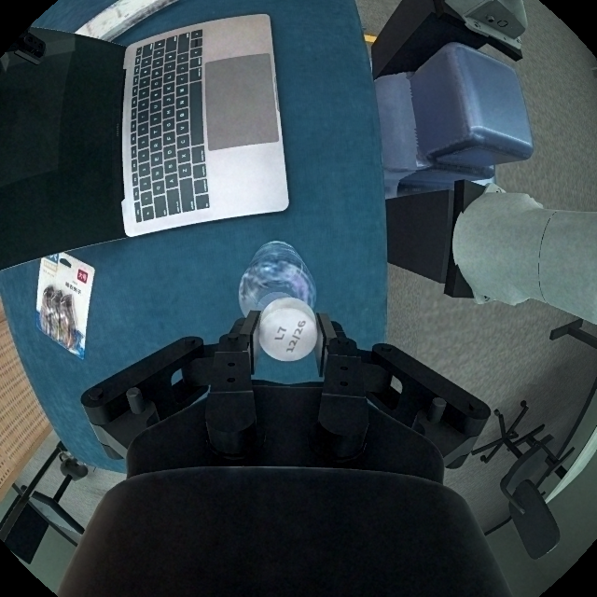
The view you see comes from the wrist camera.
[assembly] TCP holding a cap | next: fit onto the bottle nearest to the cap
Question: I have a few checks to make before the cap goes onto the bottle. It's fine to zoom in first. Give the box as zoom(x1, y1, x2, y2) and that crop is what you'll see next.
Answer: zoom(250, 240, 360, 350)
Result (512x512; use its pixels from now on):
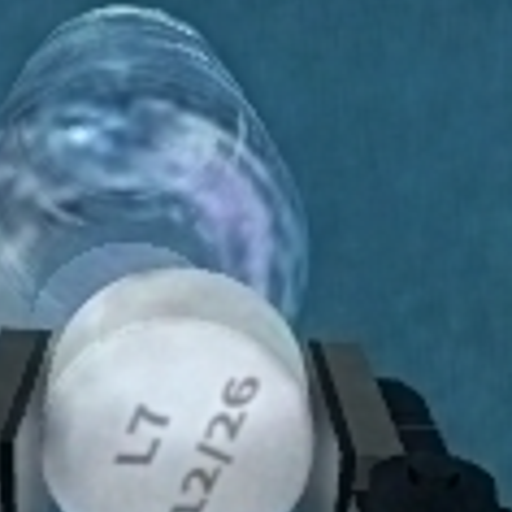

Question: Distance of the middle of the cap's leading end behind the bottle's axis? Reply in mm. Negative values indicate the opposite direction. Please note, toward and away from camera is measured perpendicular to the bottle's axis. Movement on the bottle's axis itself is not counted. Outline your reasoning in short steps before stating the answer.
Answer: Leading end at (177,387), bottle at (129,341)
Gap along the axis ≈ 5.0 mm
Pushed straight on, it lands at (175,373)
Its miss has a component of 37.4 px away from the viewer
Scale that way ≈ 7.28 px/mm
Offset = 37.4 / 7.28 = 5.1 mm
Answer: 5.1

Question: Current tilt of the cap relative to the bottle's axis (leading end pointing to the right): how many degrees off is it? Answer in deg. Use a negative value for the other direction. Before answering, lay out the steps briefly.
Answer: Leading end at (177,387)
10 mm back along its center line: (177,421)
If it were straight, that would be at (182,418)
The difference has a component of 5.1 px to the left
At about 8.45 px/mm, that's 5.1 / 8.45 = 0.6 mm
Its tail end leans asin(0.6 / 10) = 3° that way, so its leading end points to the right
Answer: 3

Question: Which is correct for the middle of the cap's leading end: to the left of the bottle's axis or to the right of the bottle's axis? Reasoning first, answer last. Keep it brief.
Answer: Leading end at (177,387), bottle at (129,341)
Gap along the axis ≈ 5.0 mm
Pushed straight on, it lands at (175,373)
Its miss has a component of 42.4 px to the right
Scale that way ≈ 7.75 px/mm
Offset = 42.4 / 7.75 = 5.5 mm
Answer: right

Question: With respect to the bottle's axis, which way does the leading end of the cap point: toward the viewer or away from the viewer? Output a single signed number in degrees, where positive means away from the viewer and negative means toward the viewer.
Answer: -2
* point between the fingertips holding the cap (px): (176,425)
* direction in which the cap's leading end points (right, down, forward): [-0.03, -0.31, 0.95]
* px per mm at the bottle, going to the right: 7.8
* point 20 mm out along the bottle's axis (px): (132,399)
